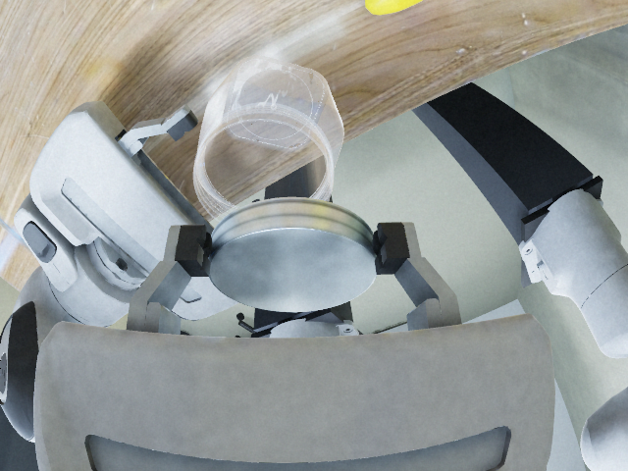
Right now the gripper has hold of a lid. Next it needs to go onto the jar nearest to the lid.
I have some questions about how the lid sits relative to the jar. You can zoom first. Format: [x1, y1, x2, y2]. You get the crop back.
[160, 40, 500, 380]
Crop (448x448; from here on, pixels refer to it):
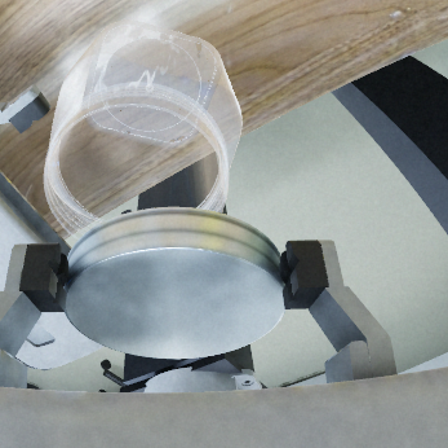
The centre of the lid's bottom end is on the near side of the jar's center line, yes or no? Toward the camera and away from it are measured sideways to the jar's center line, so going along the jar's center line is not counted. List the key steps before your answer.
Leading end at (174, 282), jar at (134, 191)
Gap along the axis ≈ 30.0 mm
Pushed straight on, it lands at (173, 232)
Its miss has a component of 39.3 px to the far side
Scale that way ≈ 1.9 px/mm
Offset = 39.3 / 1.9 = 20.7 mm
=> no
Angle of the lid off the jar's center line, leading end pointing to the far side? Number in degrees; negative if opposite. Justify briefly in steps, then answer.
Leading end at (174, 282)
10 mm back along its center line: (174, 305)
If it were straight, that would be at (175, 302)
The difference has a component of 2.9 px to the far side
At about 1.74 px/mm, that's 2.9 / 1.74 = 1.7 mm
Its rear end leans asin(1.7 / 10) = 10° that way, so its leading end points to the near side
=> -10
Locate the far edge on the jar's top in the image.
(134, 259)
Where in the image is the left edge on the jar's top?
(43, 188)
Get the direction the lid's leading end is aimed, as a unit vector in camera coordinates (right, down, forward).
[-0.04, -0.80, 0.60]
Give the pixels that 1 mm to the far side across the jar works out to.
2.0
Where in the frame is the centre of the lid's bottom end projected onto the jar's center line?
(128, 239)
